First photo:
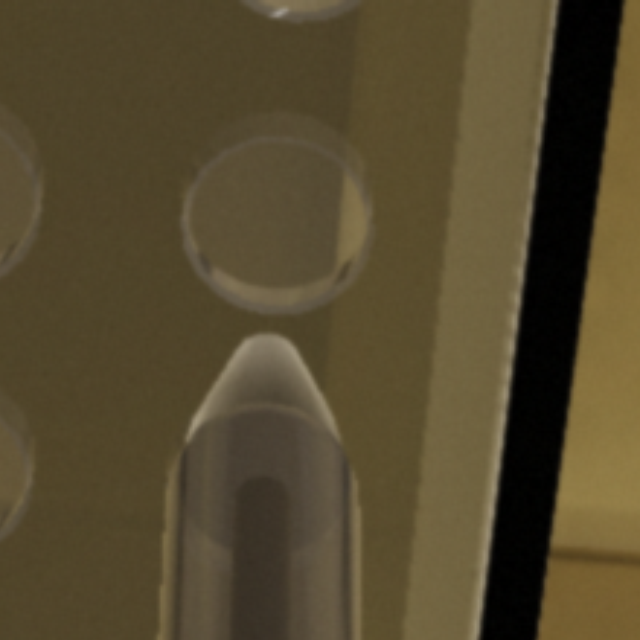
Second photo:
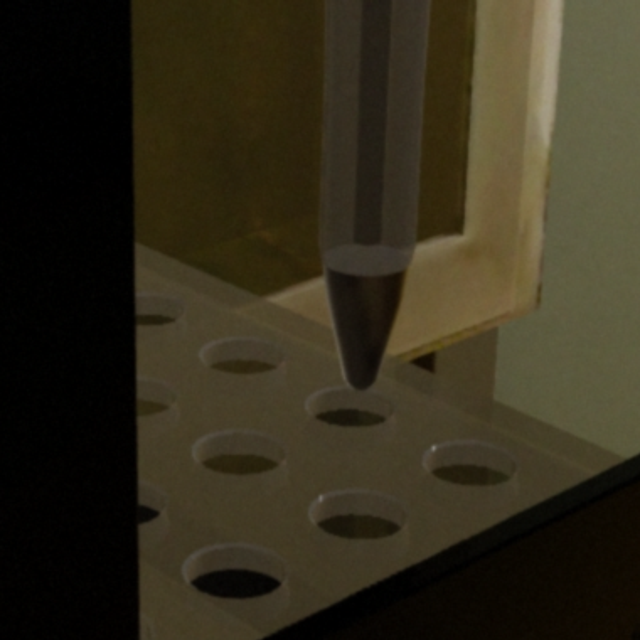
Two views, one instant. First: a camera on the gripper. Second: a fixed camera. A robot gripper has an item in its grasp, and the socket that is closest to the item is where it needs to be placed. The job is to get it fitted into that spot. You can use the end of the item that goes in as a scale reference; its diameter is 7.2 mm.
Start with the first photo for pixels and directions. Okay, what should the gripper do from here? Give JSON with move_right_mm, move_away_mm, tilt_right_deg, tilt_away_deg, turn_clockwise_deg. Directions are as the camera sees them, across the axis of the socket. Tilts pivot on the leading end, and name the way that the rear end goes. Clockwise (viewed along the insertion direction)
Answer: {"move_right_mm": 0.6, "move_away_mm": 0.1, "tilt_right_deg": 0, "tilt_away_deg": 2, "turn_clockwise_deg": 0}
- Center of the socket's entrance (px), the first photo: [277, 226]
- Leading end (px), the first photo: [267, 354]
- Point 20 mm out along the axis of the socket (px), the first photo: [276, 389]
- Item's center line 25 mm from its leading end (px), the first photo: [261, 575]
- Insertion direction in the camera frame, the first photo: [-0.04, -0.66, 0.75]
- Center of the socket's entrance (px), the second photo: [359, 514]
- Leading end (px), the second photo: [360, 386]
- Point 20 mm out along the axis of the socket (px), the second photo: [364, 356]
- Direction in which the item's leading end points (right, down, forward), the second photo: [-0.01, 0.89, 0.46]
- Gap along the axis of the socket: 16.2 mm
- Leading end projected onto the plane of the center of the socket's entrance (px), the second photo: [356, 512]
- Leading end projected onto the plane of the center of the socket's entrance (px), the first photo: [268, 224]
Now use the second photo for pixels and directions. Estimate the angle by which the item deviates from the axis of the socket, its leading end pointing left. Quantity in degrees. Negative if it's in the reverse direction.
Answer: +1
